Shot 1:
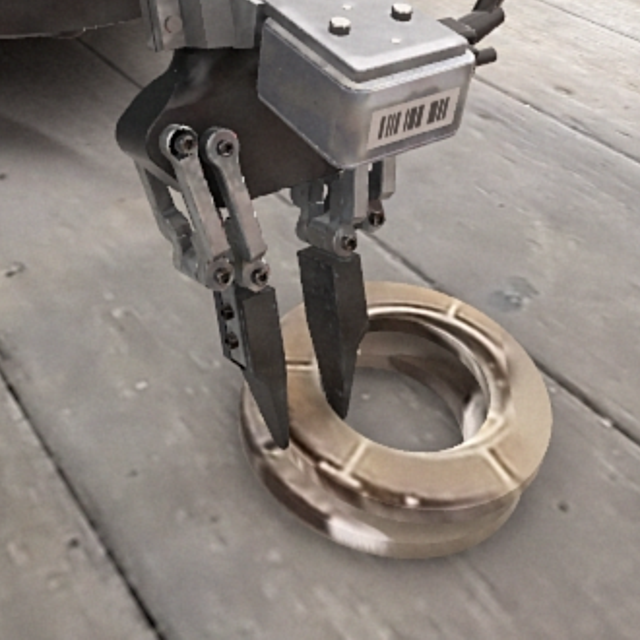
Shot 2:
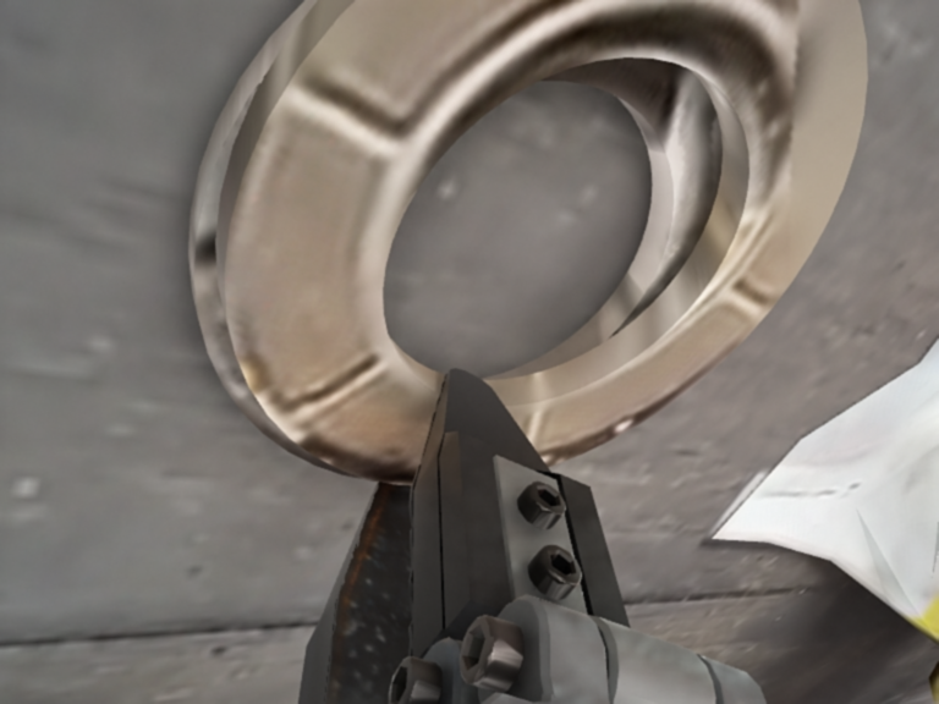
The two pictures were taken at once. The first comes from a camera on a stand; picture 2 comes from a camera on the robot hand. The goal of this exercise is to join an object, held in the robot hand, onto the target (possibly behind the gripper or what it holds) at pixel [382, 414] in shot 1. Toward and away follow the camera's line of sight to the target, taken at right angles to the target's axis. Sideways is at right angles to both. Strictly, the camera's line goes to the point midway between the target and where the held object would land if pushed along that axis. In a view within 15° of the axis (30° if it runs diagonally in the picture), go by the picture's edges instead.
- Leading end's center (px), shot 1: [400, 393]
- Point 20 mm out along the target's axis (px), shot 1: [390, 372]
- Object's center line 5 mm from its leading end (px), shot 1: [402, 383]
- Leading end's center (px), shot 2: [555, 235]
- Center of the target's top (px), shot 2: [516, 264]
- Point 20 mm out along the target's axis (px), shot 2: [573, 333]
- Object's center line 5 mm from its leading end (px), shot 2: [570, 253]
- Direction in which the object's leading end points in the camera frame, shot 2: [-0.38, -0.64, 0.66]
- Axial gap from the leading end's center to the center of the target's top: 5.5 mm
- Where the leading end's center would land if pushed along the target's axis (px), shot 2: [539, 219]
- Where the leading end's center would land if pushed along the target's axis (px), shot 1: [398, 404]

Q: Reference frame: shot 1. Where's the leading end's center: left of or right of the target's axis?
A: Right

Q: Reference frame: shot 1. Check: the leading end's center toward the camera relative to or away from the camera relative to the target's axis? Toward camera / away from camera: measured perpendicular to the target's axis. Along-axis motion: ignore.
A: Away

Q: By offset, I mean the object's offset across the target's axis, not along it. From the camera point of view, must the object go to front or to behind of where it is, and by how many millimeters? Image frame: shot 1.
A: To front, 7.1 mm

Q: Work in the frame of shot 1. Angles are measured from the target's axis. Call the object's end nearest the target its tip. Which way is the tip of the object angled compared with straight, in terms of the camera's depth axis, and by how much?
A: Away from the camera, 3.8°

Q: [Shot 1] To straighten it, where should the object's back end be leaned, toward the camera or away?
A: It should be leaned away from the camera.

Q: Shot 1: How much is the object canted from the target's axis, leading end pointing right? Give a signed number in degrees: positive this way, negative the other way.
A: 0.5
